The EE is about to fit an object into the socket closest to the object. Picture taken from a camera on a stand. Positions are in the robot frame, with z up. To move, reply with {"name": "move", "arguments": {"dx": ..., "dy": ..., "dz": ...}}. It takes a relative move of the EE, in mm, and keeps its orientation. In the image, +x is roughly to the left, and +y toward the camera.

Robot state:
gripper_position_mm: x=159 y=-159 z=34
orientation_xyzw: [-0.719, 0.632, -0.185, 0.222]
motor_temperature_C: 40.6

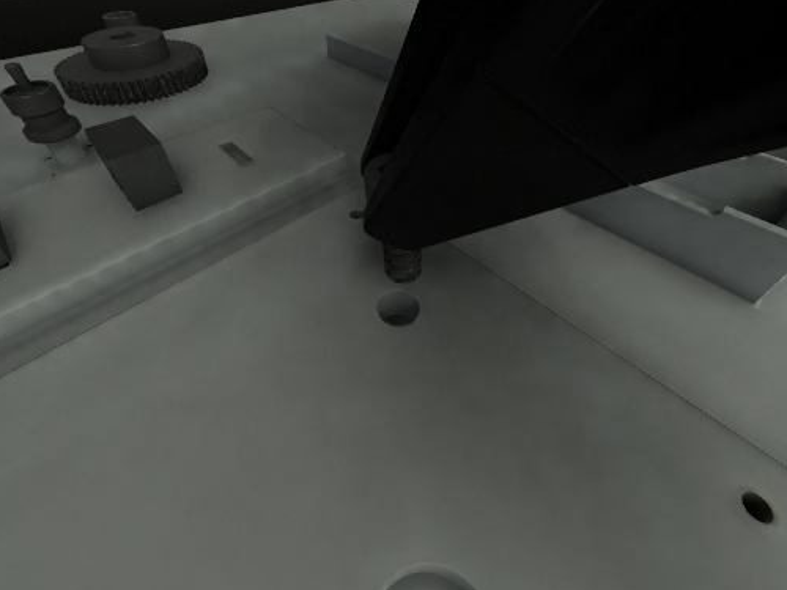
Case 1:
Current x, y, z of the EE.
x=159 y=-159 z=34
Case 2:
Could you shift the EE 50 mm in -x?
{"name": "move", "arguments": {"dx": -50, "dy": 0, "dz": 0}}
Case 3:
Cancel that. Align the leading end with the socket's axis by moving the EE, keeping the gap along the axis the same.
{"name": "move", "arguments": {"dx": 1, "dy": 10, "dz": 0}}
